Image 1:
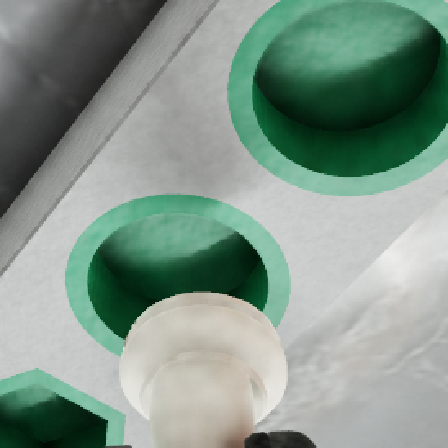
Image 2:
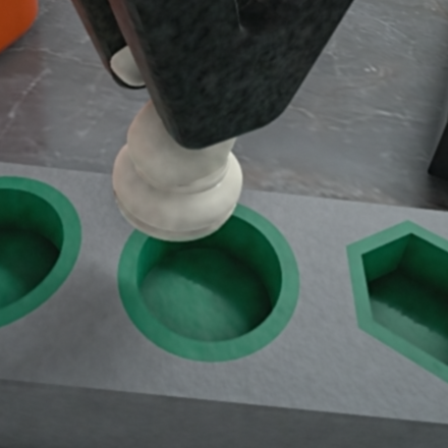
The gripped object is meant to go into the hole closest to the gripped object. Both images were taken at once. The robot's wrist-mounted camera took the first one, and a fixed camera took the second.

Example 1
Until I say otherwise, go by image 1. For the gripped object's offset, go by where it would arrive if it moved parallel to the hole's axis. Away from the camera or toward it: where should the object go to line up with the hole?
Away from it
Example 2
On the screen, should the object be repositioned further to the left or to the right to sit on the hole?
It should be repositioned further to the left.
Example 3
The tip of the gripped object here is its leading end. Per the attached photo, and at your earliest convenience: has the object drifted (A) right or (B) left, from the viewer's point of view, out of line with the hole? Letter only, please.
A
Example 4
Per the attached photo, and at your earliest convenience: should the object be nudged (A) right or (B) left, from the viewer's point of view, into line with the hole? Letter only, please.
B
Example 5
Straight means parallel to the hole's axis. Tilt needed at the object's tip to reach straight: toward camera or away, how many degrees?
Away, 4°
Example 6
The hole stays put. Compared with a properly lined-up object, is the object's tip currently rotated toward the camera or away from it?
The tip is rotated 4° toward the camera.
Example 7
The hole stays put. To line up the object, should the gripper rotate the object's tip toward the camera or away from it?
Rotate the tip 4° away from the camera.
